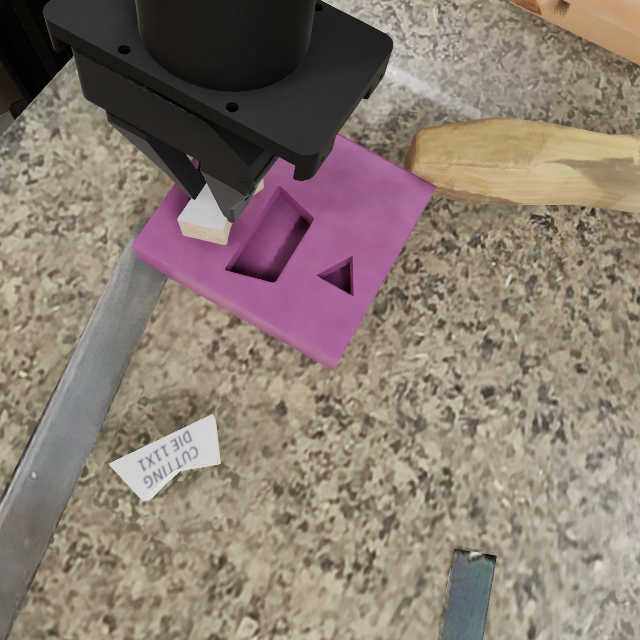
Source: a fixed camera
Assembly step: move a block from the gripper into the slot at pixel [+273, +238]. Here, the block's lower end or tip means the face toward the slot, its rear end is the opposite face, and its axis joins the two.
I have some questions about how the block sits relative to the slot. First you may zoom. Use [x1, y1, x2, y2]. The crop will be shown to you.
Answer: [80, 90, 340, 350]
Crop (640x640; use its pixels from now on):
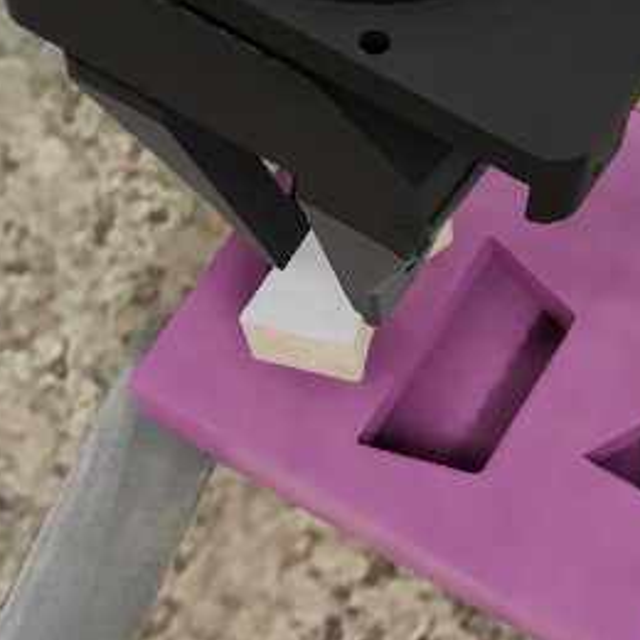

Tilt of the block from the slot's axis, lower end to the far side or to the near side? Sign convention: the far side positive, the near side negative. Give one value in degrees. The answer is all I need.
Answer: -1

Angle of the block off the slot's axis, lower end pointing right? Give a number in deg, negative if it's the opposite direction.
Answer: 0

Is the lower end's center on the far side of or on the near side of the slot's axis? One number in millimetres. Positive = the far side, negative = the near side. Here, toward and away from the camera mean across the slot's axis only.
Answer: +18.1

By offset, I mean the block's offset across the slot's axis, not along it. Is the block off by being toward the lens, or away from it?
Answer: Away from the lens, 18.1 mm.

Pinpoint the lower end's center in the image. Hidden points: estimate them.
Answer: (362, 285)

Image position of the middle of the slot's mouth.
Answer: (476, 365)

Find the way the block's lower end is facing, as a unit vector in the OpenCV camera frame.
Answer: [-0.06, 0.27, 0.96]

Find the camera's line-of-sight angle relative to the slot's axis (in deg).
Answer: 22

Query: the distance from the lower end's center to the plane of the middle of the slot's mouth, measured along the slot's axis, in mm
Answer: 1.0

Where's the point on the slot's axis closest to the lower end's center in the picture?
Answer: (476, 363)

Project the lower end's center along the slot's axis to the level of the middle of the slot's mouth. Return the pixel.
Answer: (362, 287)
